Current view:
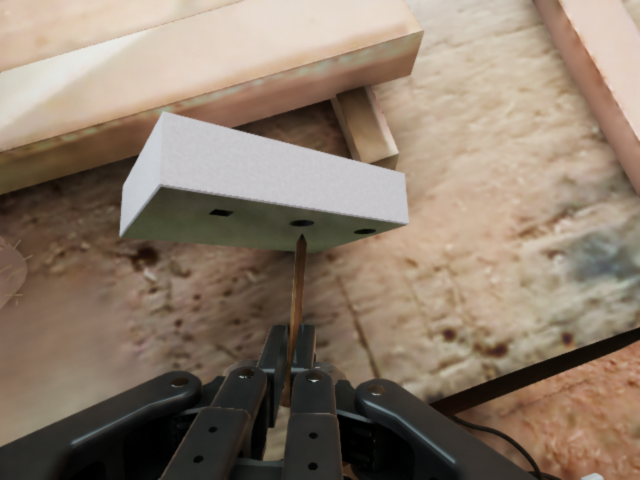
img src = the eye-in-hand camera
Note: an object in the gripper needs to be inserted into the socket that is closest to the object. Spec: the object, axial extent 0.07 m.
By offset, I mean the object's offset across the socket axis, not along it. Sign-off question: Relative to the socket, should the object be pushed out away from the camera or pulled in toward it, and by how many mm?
In toward the camera, 6 mm

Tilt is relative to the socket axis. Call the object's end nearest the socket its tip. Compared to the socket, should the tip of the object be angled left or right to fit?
Left.

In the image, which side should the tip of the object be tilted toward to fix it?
Left

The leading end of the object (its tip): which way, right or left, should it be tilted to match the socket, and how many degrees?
Left, 6°

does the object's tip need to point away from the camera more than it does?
yes

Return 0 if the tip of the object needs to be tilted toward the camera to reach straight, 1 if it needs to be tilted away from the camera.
1
